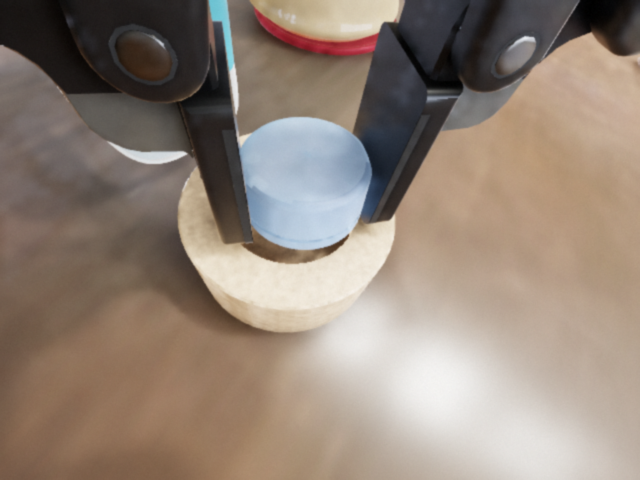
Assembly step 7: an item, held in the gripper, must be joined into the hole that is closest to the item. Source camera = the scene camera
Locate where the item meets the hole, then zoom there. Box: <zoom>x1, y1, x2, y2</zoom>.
<zoom>120, 80, 430, 390</zoom>
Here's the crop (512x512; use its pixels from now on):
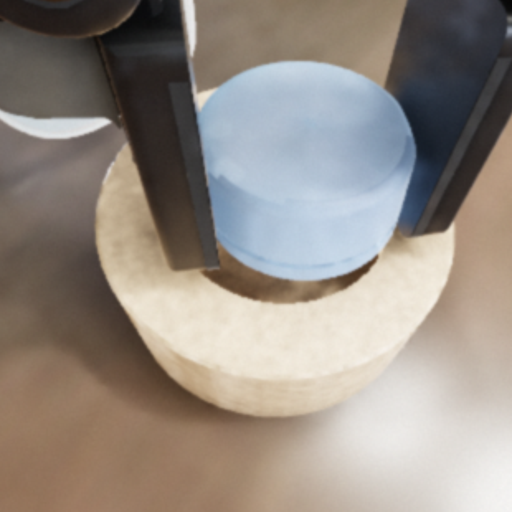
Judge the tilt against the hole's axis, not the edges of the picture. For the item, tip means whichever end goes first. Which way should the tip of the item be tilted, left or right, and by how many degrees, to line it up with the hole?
Left, 2 degrees
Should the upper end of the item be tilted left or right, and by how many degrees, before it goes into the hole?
Right, 2 degrees
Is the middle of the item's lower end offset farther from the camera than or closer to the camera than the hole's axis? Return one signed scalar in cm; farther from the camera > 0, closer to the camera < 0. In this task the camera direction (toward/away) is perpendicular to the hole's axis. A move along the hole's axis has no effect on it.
-0.07
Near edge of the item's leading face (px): [295, 282]
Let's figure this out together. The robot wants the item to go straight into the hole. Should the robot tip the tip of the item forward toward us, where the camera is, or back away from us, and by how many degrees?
Back away from us, 4 degrees.
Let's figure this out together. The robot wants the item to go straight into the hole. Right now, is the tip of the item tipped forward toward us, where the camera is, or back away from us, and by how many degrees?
Forward toward us, 4 degrees.
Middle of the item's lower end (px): [302, 200]
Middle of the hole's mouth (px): [283, 203]
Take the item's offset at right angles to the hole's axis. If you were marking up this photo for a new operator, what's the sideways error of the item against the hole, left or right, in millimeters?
Right, 3.0 mm
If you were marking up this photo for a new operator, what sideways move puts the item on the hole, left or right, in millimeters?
Left, 3.0 mm
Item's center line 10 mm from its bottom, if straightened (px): [308, 159]
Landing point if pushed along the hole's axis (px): [301, 208]
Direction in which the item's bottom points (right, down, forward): [-0.09, 0.54, 0.83]
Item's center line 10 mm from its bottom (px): [306, 155]
